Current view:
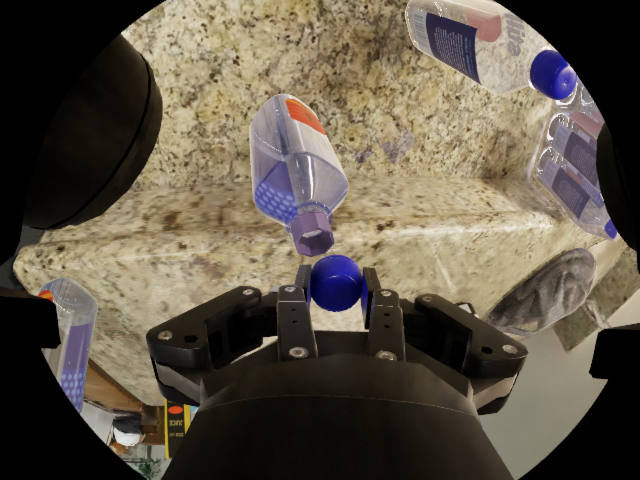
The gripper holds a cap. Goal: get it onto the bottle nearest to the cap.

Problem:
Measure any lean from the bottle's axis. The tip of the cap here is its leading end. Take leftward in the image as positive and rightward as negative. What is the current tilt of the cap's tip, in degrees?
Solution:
-9°
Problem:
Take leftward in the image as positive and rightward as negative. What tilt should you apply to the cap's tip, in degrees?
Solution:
9°
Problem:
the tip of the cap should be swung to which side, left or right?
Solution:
left
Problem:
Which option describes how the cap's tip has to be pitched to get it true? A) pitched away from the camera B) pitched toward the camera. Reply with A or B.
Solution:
B
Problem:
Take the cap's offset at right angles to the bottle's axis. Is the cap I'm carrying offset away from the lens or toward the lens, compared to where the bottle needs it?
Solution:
It's offset away from the lens.
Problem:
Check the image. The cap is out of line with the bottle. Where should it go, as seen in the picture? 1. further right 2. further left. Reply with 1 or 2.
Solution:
2
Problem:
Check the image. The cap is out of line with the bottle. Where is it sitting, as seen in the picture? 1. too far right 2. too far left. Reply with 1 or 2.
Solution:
1
